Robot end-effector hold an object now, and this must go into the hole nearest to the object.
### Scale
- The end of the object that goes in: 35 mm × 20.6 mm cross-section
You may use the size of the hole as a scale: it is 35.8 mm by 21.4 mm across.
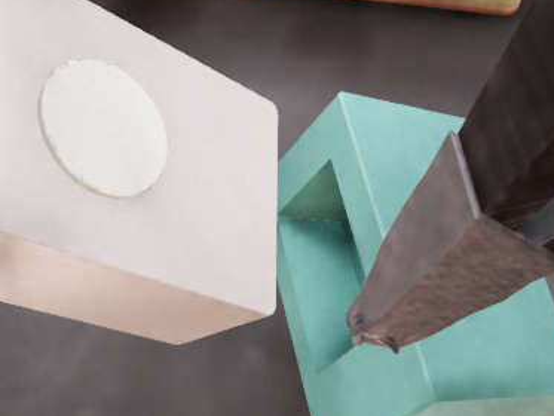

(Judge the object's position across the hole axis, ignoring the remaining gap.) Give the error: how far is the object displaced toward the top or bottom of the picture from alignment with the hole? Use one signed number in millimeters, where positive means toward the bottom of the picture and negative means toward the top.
-5.8 mm
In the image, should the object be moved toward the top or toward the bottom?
Bottom
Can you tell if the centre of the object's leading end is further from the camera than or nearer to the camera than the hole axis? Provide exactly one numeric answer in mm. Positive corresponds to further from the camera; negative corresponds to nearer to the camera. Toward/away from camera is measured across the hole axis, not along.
-15.7
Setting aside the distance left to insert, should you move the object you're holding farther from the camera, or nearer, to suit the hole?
Farther
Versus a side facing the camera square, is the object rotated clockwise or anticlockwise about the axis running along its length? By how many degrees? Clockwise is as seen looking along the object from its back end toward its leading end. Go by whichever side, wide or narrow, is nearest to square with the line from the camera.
Anticlockwise, 31 degrees
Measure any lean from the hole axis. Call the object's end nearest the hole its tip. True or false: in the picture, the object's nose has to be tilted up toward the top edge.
True
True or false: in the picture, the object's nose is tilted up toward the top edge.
False
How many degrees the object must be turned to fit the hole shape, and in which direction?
11° counterclockwise
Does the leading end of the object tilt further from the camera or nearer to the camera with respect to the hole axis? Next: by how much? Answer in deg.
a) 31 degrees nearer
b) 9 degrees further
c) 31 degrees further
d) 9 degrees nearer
b
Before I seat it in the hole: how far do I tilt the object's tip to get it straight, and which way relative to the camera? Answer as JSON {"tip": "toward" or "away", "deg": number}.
{"tip": "toward", "deg": 9}
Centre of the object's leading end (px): [231, 225]
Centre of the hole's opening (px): [323, 266]
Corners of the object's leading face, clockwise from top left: [193, 149], [278, 105], [276, 317], [183, 347]
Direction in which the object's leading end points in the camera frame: [0.64, 0.26, 0.73]
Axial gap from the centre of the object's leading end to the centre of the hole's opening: 29.1 mm
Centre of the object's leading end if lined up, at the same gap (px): [183, 258]
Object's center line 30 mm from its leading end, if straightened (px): [34, 208]
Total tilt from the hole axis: 16 degrees
